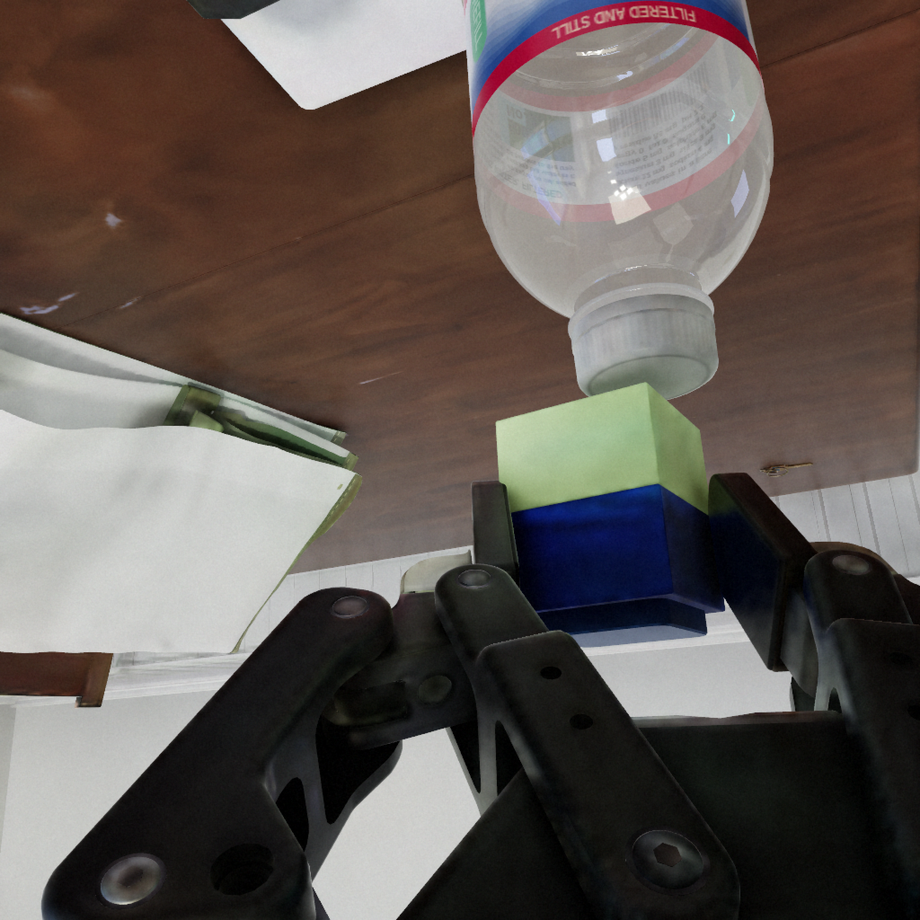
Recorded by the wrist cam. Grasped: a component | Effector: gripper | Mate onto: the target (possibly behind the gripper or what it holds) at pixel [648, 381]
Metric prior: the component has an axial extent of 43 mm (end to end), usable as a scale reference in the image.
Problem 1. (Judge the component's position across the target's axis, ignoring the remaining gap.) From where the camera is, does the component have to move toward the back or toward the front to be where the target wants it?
front

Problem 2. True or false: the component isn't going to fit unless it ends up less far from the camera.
True

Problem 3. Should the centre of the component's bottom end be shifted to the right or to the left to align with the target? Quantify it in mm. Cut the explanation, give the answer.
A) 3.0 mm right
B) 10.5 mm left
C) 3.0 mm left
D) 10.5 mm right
D

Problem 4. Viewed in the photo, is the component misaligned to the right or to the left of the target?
Left

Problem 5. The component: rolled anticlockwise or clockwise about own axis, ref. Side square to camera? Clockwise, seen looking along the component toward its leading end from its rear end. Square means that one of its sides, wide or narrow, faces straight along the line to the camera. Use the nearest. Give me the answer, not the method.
anticlockwise

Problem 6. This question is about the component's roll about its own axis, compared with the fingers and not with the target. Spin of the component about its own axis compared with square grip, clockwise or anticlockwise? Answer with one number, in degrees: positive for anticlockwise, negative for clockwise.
+32

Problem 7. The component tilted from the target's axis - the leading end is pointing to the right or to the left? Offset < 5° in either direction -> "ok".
ok

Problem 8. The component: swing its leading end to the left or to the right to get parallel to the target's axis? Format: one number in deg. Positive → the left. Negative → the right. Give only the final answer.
+1

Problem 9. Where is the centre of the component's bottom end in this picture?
(600, 425)

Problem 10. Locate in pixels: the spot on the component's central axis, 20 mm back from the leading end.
(610, 519)

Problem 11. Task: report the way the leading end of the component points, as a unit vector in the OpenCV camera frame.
[-0.04, -0.95, 0.32]

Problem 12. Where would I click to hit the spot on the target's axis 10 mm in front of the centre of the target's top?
(654, 428)

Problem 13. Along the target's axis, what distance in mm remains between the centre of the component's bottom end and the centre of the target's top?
6.0 mm

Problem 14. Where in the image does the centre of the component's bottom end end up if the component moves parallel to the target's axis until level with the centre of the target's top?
(597, 398)

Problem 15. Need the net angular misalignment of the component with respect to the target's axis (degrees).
1°

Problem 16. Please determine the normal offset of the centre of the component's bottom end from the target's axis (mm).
11.7 mm
